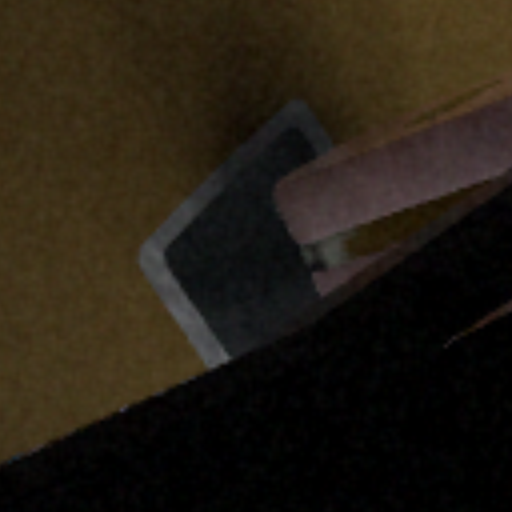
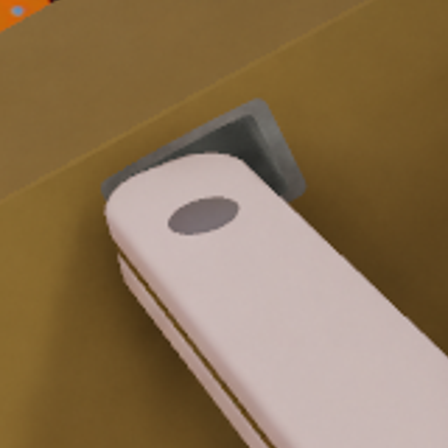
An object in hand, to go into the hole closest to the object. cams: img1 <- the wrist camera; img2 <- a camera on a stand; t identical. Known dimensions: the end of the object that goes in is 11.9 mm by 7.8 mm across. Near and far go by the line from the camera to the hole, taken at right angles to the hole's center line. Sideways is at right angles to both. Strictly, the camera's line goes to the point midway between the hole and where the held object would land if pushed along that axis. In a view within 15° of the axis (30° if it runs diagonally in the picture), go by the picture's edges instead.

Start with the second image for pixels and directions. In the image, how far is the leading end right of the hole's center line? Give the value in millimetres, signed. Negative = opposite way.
-3.4

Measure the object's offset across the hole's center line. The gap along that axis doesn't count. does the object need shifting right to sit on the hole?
yes

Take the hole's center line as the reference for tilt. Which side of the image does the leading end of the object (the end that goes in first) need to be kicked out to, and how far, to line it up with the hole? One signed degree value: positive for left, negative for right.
-7.3°

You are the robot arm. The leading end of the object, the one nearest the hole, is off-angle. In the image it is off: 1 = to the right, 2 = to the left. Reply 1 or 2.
2

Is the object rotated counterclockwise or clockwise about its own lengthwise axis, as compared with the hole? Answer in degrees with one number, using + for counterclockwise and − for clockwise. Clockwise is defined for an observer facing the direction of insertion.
-11.6

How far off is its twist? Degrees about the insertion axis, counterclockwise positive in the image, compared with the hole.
-11.6

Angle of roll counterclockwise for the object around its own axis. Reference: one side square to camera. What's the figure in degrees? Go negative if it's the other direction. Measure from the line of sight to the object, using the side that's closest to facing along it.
-22.9
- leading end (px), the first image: [347, 226]
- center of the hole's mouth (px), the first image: [274, 252]
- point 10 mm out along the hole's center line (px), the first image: [416, 199]
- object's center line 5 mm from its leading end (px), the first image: [408, 204]
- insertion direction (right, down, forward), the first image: [-0.75, 0.34, 0.57]
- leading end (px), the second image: [166, 203]
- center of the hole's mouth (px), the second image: [204, 187]
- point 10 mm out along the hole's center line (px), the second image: [232, 238]
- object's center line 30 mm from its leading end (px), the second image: [312, 368]
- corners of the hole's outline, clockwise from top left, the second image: [115, 183], [250, 110], [291, 191], [159, 261]
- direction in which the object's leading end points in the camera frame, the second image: [-0.22, -0.45, 0.87]
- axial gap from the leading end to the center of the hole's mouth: 1.8 mm
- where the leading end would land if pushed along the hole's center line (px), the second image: [161, 194]
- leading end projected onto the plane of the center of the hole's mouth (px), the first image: [323, 235]

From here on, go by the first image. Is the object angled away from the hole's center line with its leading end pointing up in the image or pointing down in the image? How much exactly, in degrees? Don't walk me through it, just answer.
up, 0.5°
